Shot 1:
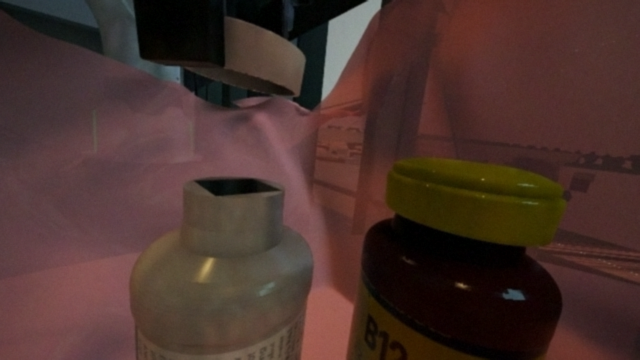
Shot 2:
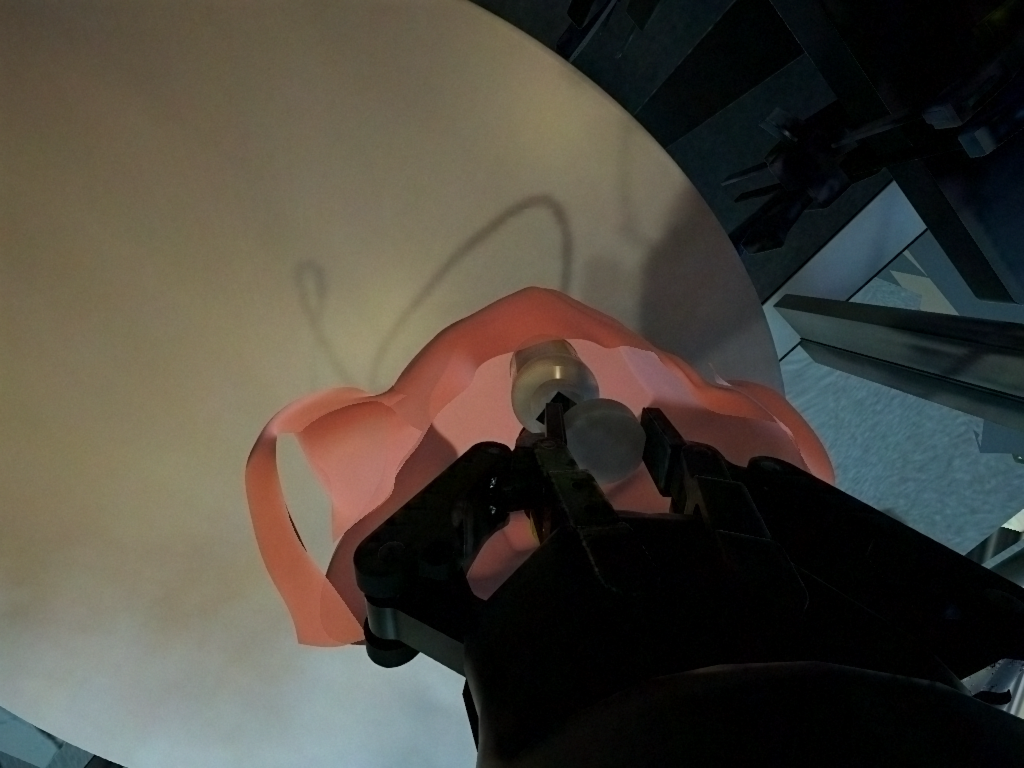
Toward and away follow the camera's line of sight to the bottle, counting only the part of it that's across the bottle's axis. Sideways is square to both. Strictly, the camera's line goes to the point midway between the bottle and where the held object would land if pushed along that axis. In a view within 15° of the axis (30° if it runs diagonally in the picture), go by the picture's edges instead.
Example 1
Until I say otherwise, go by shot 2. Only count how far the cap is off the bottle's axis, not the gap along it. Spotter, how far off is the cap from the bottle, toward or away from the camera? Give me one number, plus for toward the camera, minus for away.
+0.6 mm
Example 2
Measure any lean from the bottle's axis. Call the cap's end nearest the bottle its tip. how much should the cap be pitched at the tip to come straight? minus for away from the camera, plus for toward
-5°
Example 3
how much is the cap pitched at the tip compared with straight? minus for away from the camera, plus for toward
+5°
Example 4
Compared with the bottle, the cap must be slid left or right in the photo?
Left
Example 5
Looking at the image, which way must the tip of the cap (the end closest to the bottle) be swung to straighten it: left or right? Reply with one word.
left
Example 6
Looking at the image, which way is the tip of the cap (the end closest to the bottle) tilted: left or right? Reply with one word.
right
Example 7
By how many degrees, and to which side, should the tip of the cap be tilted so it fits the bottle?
3° to the left
